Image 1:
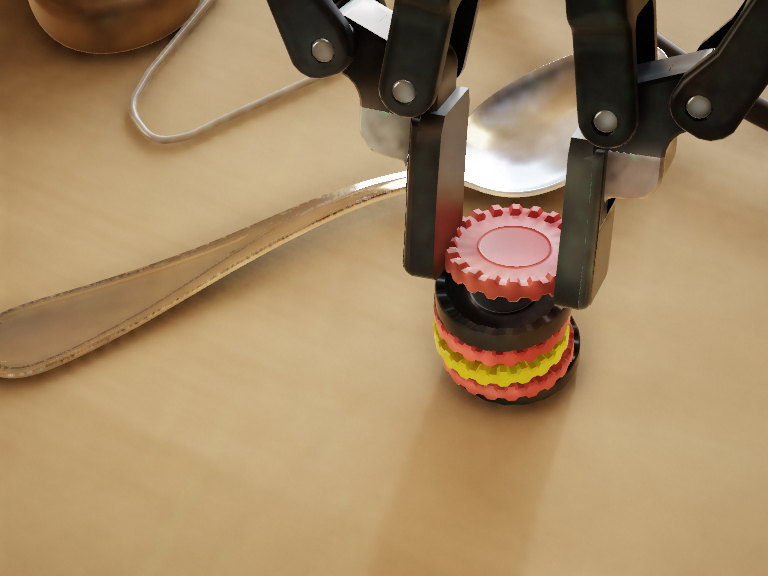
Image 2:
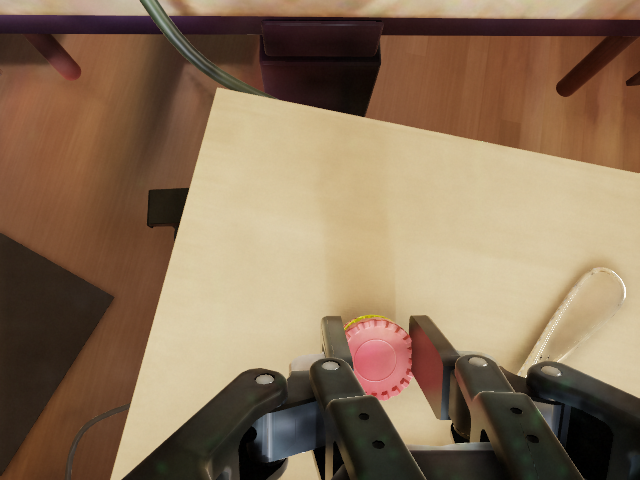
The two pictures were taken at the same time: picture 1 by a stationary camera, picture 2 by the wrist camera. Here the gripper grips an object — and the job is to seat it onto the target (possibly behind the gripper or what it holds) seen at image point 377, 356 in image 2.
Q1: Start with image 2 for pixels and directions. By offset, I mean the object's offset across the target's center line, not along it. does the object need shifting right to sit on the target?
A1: yes
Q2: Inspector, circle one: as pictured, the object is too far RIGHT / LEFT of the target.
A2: Left
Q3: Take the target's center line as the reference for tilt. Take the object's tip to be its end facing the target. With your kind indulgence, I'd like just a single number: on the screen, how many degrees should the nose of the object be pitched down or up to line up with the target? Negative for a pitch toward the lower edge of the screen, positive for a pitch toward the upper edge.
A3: -15°
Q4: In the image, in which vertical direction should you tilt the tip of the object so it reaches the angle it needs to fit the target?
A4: Down
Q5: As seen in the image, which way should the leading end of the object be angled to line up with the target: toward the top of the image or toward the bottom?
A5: bottom
